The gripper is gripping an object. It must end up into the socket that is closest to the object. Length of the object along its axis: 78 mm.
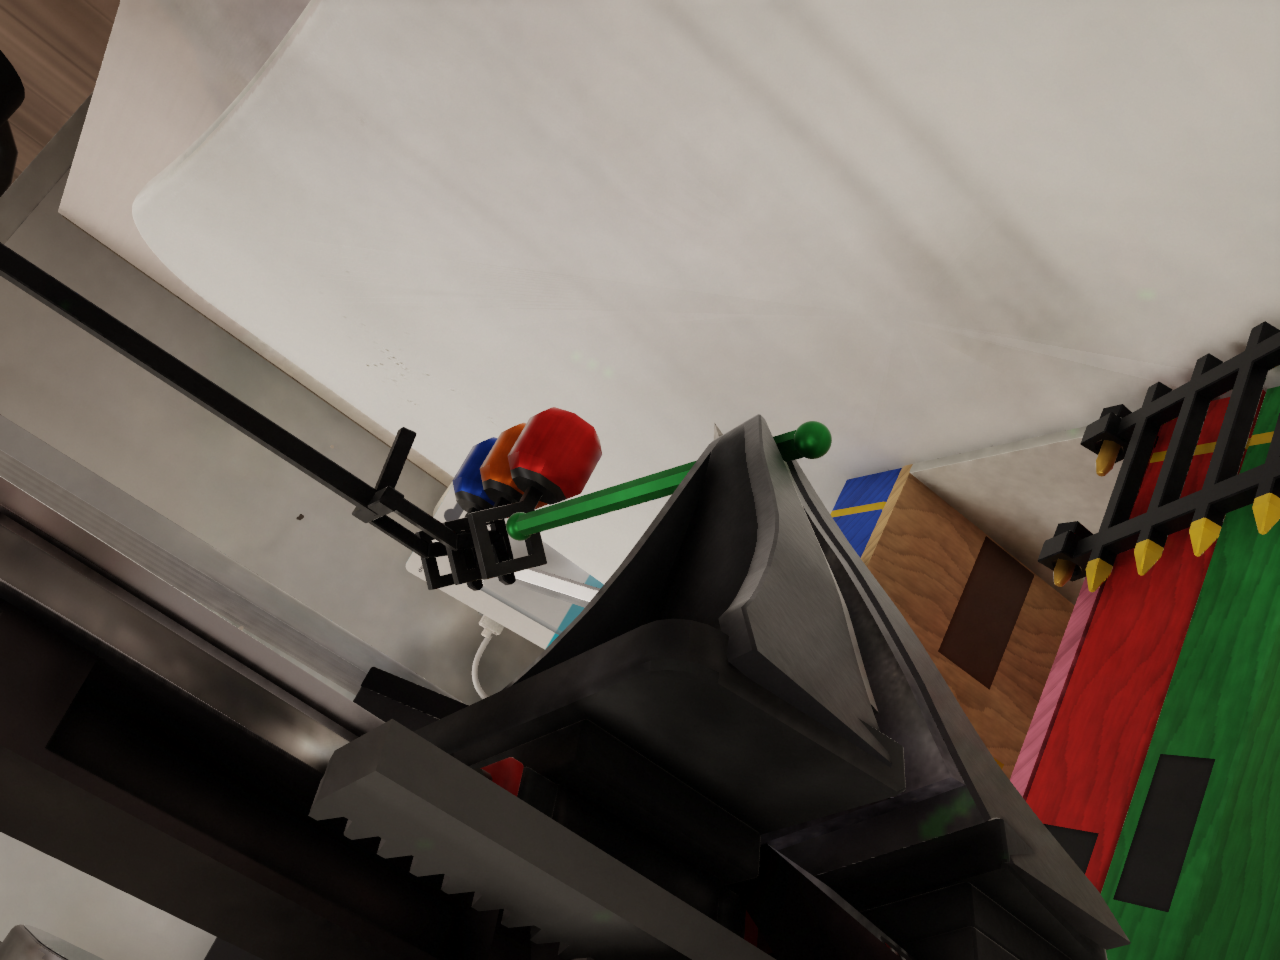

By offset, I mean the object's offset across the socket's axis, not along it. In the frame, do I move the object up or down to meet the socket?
down

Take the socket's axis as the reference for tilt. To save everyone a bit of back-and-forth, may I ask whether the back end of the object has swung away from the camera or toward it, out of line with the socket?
Away

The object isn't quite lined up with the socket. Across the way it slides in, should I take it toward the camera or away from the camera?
away

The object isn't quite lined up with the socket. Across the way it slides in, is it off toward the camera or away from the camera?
toward

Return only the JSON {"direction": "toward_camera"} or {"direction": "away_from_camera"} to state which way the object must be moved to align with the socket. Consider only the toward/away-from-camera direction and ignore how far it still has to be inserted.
{"direction": "away_from_camera"}
